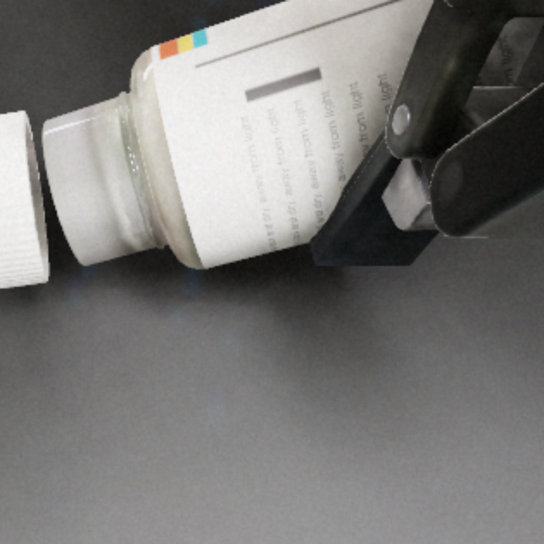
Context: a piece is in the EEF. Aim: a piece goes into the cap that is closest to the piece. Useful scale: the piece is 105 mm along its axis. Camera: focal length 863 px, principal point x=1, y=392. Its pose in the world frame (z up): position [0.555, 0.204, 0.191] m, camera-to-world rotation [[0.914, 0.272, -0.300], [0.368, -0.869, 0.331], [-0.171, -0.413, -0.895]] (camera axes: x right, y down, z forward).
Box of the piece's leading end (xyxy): [42, 120, 90, 266]
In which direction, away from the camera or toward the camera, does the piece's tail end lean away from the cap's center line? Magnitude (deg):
Toward, 9°
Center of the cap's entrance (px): x=37, y=198
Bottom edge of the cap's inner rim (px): x=47, y=272
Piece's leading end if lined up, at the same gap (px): x=67, y=193
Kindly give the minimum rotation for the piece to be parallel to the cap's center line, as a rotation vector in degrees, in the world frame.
[-5, 11, -1]
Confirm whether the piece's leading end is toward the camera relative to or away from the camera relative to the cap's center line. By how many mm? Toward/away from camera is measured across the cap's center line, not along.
Hard to tell from this view: probably between 13.0 mm toward and 12.0 mm away. A closer look or another angle would help.
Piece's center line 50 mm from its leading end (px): x=285, y=129
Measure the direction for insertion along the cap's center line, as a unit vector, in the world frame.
[-0.91, -0.42, 0.00]
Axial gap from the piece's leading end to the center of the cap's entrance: 7.3 mm
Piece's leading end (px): x=67, y=194
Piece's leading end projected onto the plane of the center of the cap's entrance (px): x=37, y=198
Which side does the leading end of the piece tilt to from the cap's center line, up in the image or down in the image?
Down
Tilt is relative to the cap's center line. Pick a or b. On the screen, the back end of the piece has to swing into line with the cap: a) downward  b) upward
a
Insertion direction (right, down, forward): [-0.98, 0.12, 0.14]
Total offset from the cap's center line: 0.8 mm
